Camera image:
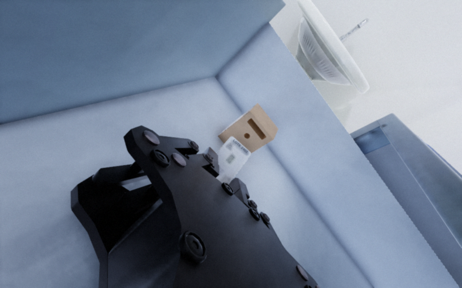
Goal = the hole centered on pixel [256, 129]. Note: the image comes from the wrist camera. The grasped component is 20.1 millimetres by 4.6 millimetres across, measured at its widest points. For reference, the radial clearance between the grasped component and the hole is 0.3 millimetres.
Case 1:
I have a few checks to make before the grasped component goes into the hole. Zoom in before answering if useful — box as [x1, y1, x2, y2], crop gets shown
[200, 90, 300, 190]
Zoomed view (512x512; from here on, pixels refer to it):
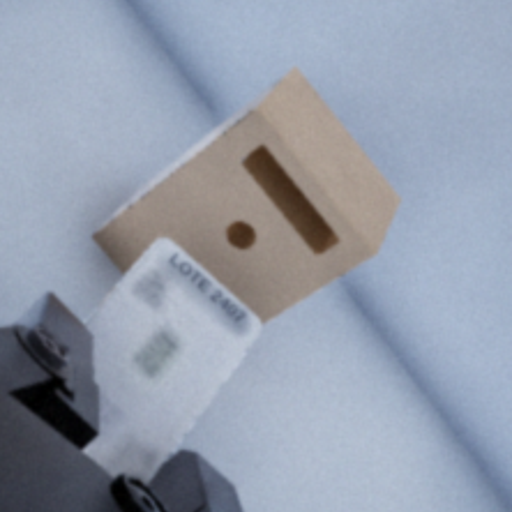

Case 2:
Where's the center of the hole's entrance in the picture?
[290, 200]

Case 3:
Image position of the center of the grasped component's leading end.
[209, 283]

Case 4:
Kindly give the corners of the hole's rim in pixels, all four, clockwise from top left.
[239, 161], [262, 143], [341, 240], [317, 256]

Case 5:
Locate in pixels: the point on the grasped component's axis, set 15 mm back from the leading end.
[153, 353]

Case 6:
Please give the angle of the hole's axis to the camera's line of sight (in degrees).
27

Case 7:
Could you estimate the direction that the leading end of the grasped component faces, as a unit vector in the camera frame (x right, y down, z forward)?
[0.55, -0.64, 0.55]

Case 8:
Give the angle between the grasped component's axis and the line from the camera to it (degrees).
55

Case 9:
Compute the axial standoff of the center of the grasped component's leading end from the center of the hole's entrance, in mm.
28

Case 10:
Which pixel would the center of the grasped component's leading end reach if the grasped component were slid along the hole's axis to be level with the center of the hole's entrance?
[262, 210]

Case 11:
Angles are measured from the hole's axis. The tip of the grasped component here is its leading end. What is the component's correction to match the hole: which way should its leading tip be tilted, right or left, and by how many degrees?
Left, 13 degrees

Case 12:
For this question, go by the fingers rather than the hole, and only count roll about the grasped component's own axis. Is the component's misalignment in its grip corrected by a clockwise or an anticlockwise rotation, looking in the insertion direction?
Clockwise

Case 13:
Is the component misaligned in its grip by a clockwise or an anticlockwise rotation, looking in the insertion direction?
Anticlockwise

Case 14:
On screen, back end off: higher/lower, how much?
Lower, 18°

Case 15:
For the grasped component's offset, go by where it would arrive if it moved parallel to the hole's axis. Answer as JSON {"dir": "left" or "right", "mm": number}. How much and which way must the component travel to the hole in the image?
{"dir": "right", "mm": 5}

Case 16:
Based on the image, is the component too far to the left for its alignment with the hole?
Yes

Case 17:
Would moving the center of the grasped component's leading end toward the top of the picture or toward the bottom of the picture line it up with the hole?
up

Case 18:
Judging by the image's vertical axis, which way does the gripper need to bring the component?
Up

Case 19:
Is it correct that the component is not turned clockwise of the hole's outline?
Yes

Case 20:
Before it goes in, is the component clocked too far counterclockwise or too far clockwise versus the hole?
counterclockwise
